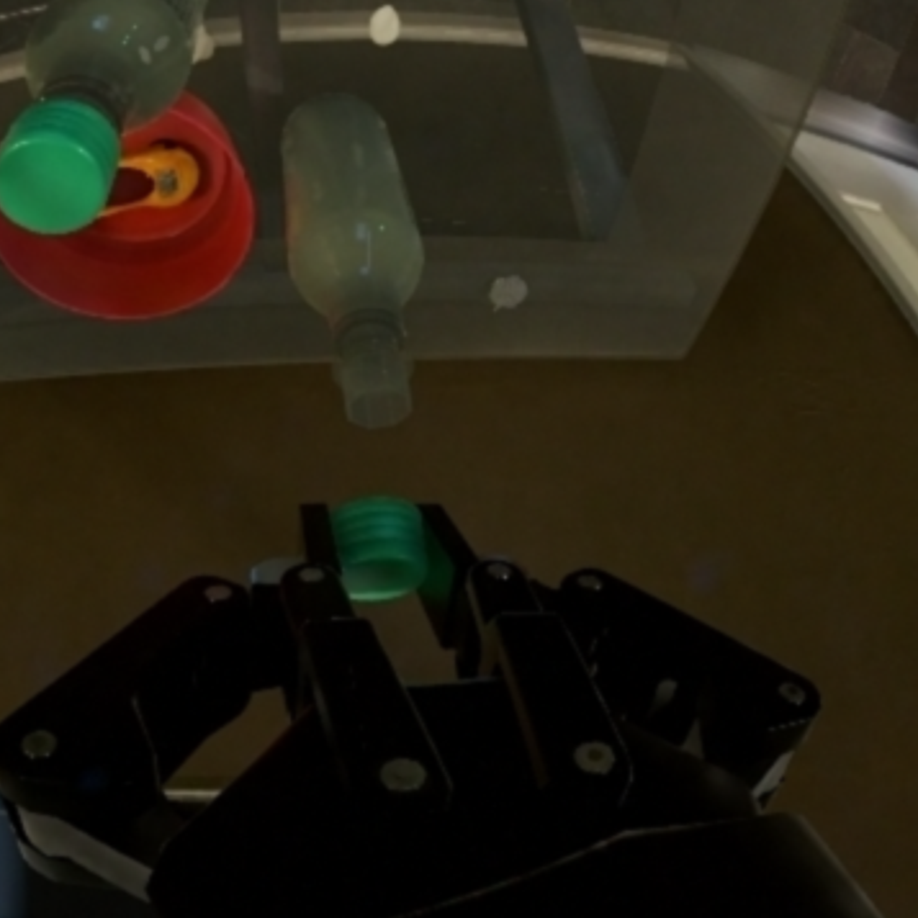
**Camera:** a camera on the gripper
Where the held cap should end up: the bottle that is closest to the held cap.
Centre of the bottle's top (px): [378, 408]
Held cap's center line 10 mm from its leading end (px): [375, 556]
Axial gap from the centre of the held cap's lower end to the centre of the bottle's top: 38 mm
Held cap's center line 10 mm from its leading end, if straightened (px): [375, 557]
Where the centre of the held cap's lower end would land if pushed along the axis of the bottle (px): [359, 405]
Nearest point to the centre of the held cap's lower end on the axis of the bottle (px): [393, 524]
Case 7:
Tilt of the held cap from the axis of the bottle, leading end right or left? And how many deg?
1 deg left
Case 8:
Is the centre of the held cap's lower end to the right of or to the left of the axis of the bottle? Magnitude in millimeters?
5 mm left
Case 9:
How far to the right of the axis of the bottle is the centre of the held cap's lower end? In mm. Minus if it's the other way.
-5
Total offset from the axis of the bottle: 6 mm
